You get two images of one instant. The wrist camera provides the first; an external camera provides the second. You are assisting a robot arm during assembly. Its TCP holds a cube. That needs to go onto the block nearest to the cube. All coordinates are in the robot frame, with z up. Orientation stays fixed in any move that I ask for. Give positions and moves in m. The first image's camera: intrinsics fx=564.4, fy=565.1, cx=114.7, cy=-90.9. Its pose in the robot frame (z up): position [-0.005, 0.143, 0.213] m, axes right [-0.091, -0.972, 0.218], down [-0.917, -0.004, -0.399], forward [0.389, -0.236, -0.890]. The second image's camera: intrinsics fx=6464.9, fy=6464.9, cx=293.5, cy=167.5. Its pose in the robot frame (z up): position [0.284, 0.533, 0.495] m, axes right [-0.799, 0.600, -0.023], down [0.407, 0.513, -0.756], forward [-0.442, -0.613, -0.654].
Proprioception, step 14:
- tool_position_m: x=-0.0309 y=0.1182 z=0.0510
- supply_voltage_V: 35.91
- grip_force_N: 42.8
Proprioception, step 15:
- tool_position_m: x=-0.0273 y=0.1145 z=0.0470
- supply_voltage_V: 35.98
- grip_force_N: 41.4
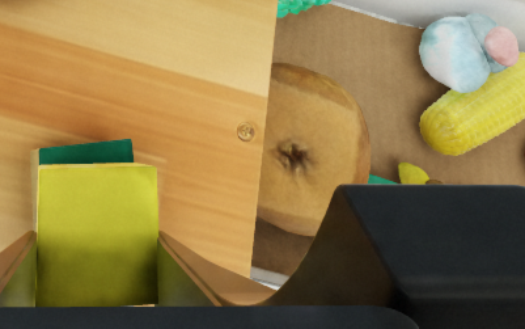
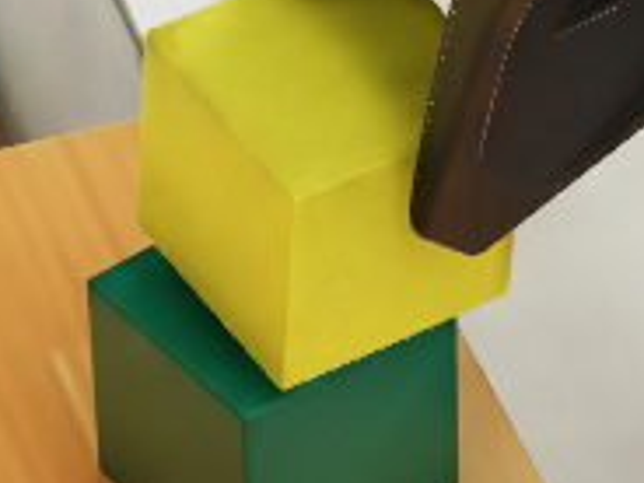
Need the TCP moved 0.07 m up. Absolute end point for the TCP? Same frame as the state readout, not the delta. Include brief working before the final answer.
Now at x=-0.0273 y=0.1145 z=0.0470
Move by x=0.0000 y=0.0000 z=0.0700
x: -0.0273 + 0.0000 = -0.0273
y: 0.1145 + 0.0000 = 0.1145
z: 0.0470 + 0.0700 = 0.1170
Final answer: x=-0.0273 y=0.1145 z=0.1170
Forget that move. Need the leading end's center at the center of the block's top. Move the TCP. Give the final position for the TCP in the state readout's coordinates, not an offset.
x=-0.0213 y=0.1131 z=0.0450
